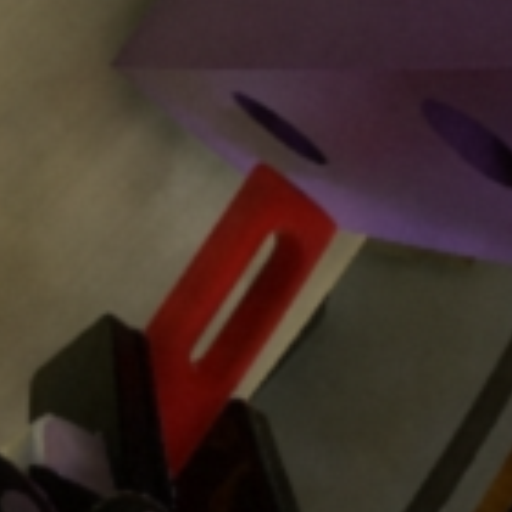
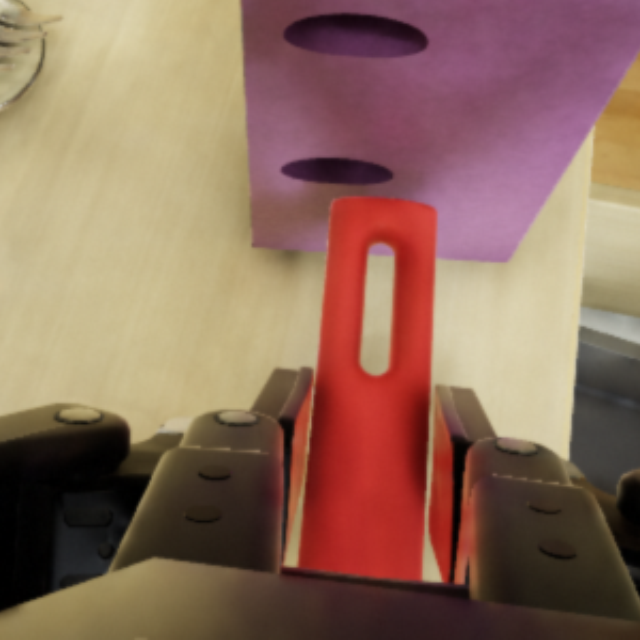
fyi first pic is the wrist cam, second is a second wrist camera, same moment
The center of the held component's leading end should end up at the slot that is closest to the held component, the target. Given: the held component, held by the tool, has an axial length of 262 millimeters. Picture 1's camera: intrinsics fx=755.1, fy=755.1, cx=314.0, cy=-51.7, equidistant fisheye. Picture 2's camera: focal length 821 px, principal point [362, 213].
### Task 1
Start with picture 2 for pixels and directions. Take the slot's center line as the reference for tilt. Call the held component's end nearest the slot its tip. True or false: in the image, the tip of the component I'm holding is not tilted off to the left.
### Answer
True
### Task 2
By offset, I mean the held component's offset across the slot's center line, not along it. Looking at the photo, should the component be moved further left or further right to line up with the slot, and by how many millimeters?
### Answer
Further left, 10.0 mm
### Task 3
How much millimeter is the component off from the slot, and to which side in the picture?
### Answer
10.0 mm to the right
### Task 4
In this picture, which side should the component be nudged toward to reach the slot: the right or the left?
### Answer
It should be nudged toward the left.
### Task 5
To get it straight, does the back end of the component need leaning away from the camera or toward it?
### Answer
Toward the camera
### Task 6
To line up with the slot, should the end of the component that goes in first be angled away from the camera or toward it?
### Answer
away
